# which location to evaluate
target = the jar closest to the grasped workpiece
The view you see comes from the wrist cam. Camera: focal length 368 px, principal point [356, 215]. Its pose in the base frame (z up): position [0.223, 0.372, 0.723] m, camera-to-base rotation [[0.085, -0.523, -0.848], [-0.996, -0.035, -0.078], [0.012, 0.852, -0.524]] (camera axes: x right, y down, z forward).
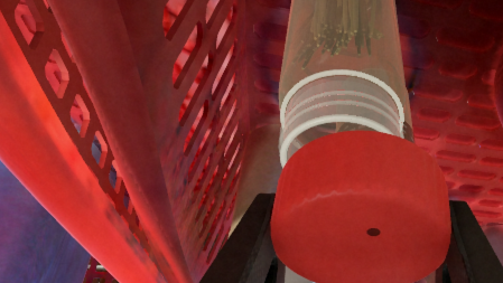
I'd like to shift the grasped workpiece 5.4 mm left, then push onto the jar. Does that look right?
Not yet. Swing the grasped workpiece's back end 3° right and 8° to the far side, pivoting on its leading end. Then make that move, and slide it straight on.

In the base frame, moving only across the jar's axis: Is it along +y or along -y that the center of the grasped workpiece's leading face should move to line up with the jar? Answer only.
+y

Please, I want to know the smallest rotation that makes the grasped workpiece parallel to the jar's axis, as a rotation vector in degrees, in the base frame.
[4, -7, 0]

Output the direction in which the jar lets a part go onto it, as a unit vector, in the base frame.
[0.00, 0.00, -1.00]

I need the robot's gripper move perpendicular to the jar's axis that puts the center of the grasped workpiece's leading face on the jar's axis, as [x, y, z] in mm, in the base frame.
[-2.3, 5.2, 0.0]
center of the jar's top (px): [341, 163]
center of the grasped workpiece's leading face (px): [362, 196]
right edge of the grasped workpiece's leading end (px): [445, 200]
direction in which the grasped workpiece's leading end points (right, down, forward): [0.04, -0.78, 0.63]
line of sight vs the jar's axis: 50°
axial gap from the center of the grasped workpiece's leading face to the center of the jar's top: 12.7 mm
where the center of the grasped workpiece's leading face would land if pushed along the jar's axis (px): [361, 159]
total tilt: 8°
